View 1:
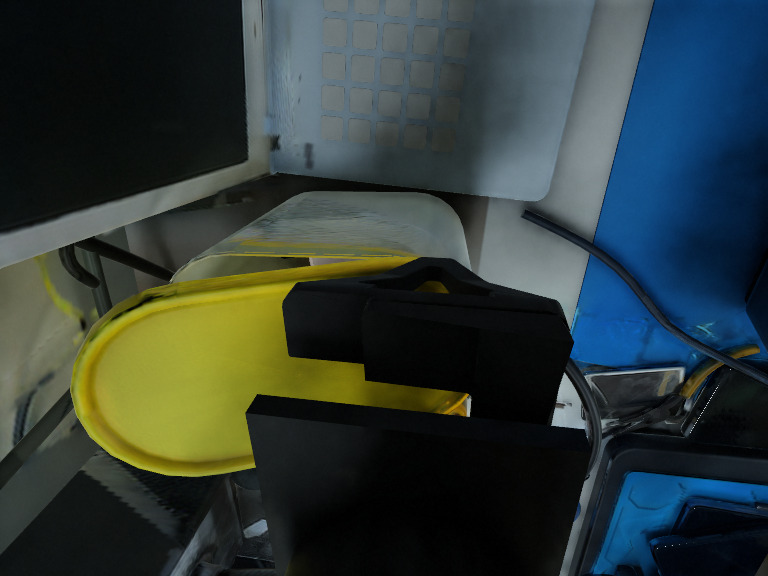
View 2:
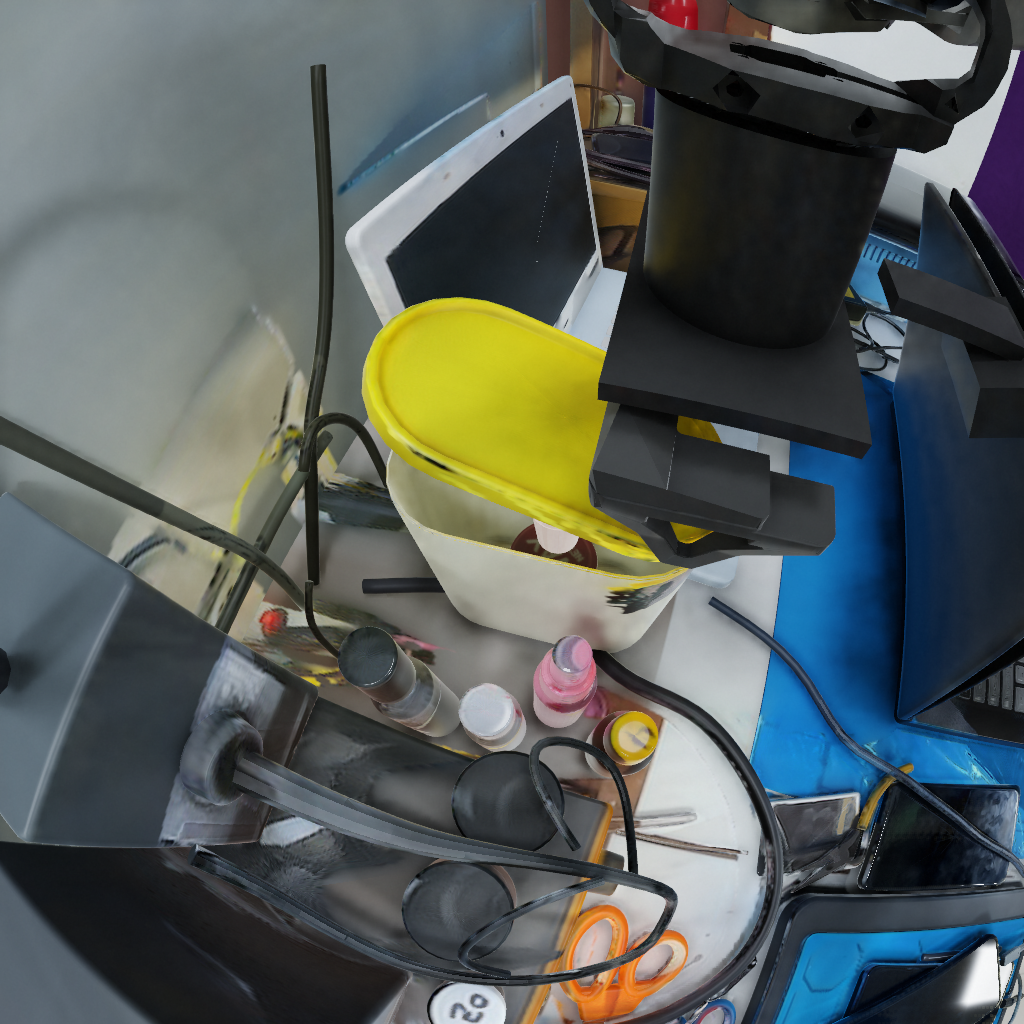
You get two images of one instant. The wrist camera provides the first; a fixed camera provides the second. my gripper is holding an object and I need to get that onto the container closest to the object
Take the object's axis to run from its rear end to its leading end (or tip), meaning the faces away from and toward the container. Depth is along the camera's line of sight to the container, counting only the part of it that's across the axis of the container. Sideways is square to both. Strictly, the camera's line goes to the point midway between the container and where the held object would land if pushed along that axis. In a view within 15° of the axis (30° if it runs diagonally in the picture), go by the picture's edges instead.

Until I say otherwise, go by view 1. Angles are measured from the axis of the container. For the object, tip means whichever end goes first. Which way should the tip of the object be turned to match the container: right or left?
Right
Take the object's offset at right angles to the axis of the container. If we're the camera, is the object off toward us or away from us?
toward us
